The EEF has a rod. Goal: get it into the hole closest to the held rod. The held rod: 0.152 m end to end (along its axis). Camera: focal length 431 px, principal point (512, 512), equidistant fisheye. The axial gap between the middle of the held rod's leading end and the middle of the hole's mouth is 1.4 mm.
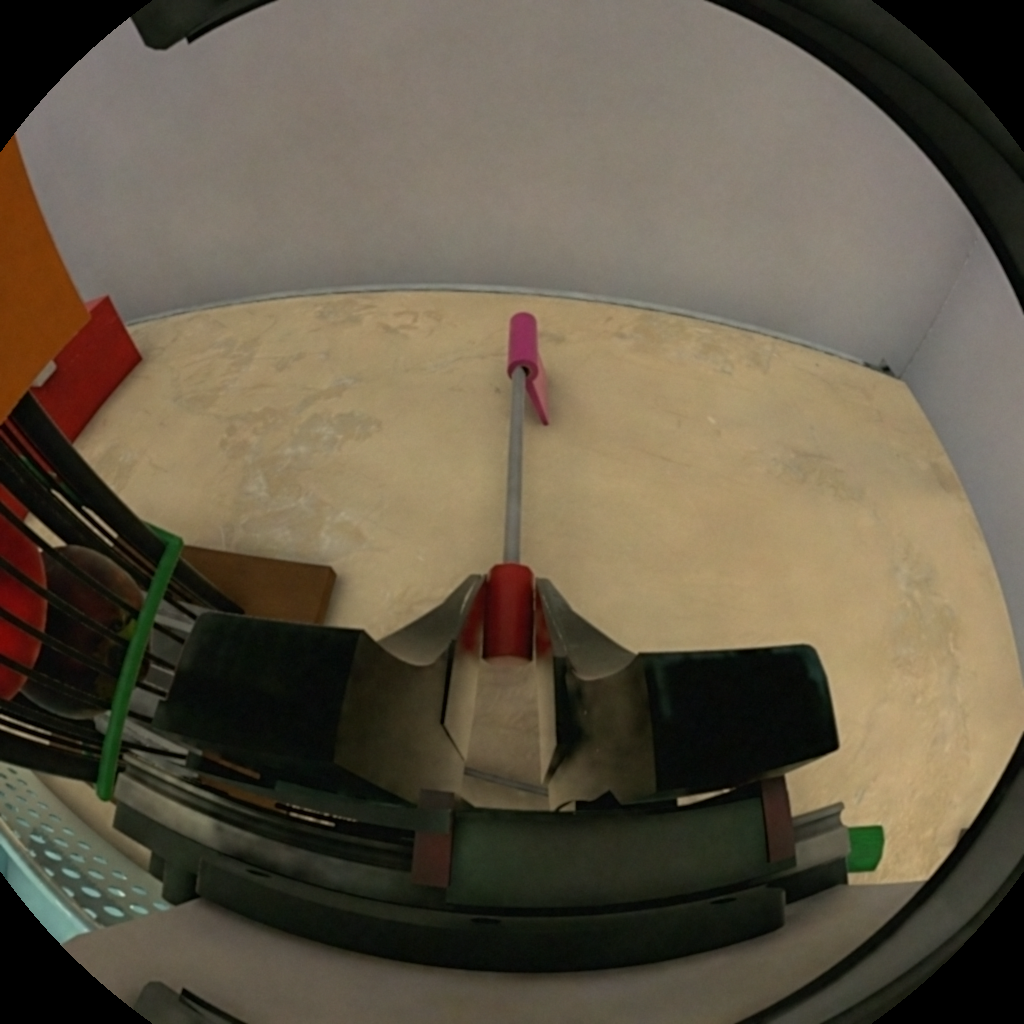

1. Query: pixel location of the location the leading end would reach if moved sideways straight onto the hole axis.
(522, 373)

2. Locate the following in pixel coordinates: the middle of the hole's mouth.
(522, 371)

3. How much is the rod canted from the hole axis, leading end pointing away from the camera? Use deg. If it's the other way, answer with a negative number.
0

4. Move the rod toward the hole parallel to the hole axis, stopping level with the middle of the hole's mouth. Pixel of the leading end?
(518, 365)

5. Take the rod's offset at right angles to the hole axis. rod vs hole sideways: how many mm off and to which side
2 mm, left

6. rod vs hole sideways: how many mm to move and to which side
2 mm, right

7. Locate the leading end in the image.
(518, 367)

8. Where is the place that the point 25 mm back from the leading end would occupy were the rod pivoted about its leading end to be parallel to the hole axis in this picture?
(518, 397)

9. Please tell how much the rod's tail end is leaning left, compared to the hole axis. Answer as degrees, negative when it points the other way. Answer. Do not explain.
1

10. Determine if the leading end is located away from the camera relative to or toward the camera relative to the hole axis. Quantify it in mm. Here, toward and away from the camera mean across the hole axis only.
4 mm toward

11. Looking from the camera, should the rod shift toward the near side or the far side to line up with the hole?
Far side

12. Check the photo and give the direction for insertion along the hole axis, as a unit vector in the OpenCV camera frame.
[0.02, -0.83, 0.56]

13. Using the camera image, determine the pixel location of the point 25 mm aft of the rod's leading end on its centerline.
(517, 397)

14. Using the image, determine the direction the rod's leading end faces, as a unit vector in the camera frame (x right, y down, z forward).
[0.03, -0.83, 0.55]
